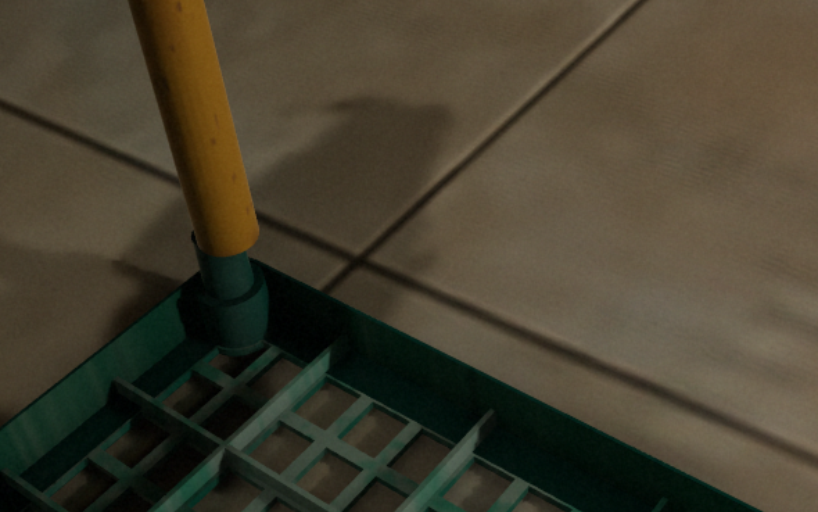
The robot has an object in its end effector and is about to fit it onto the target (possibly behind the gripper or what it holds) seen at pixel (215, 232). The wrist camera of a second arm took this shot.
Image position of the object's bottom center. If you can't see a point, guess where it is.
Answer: (228, 236)

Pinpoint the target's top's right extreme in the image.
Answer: (239, 226)

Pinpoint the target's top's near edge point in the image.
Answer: (219, 247)

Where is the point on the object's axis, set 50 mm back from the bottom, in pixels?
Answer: (193, 104)

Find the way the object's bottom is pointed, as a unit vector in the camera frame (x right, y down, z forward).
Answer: [0.07, 0.76, 0.65]

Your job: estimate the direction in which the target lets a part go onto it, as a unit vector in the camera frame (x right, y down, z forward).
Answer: [0.08, 0.76, 0.65]

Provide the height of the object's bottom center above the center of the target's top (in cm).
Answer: 0.3 cm

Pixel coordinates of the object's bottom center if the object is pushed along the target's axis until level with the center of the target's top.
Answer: (230, 242)

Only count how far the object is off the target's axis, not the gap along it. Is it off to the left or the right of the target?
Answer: right

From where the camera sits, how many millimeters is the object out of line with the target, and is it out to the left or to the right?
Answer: 4 mm, to the right

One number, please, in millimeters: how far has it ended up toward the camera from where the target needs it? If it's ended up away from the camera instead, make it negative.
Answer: +7 mm

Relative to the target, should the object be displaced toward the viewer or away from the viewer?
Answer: Away from the viewer

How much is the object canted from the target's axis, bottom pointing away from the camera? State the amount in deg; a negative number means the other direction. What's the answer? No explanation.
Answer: 0

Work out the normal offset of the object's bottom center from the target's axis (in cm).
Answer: 0.8 cm
